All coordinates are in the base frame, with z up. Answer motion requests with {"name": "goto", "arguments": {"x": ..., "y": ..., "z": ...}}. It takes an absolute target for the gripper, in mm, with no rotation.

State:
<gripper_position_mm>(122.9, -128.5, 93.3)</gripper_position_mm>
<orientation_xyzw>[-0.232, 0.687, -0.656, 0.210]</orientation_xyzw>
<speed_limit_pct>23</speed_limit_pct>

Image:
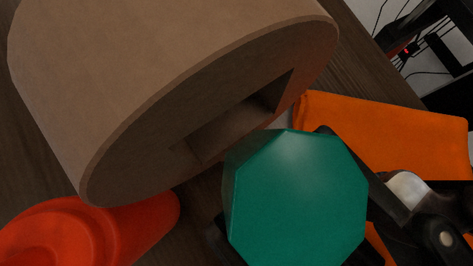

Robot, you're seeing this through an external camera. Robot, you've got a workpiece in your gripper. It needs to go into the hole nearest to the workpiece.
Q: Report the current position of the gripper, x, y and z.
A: (122.9, -128.5, 93.3)
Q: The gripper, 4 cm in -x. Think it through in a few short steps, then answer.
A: Now at (122.9, -128.5, 93.3)
Move by (-40.0, 0.0, 0.0)
x: 122.9 - 40.0 = 82.9
y: -128.5 + 0.0 = -128.5
z: 93.3 + 0.0 = 93.3
=> {"name": "goto", "arguments": {"x": 82.9, "y": -128.5, "z": 93.3}}
